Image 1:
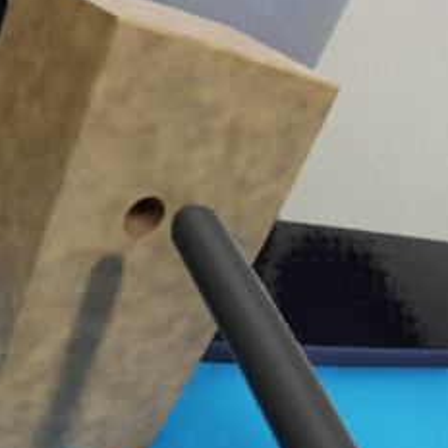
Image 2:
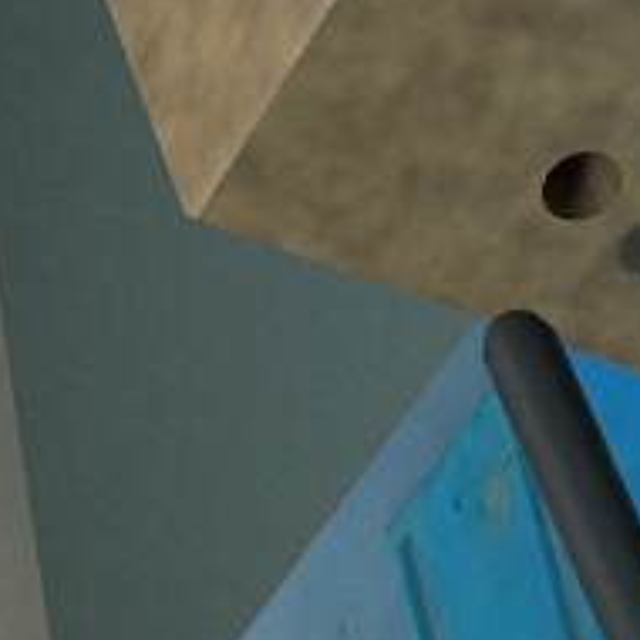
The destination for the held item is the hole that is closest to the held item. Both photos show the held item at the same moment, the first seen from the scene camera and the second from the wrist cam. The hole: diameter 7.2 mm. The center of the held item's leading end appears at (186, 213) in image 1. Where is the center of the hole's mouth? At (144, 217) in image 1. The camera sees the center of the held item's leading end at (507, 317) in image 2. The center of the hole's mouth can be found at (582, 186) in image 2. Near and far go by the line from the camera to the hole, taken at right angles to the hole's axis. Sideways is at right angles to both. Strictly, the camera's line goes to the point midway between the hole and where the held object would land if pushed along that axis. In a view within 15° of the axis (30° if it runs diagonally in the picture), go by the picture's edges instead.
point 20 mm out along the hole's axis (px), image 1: (223, 301)
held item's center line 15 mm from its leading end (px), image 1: (239, 304)
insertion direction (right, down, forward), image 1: [-0.45, -0.58, 0.67]
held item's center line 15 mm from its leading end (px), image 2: (576, 475)
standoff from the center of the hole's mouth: 13 mm
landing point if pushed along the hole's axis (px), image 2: (455, 206)
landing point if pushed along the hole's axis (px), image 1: (131, 161)
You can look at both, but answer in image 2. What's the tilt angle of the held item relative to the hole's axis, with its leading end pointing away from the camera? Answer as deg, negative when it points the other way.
-11.9
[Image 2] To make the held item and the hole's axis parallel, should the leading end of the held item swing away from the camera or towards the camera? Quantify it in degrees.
11.9° away
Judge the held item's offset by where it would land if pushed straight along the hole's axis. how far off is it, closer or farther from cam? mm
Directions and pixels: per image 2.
closer, 4 mm
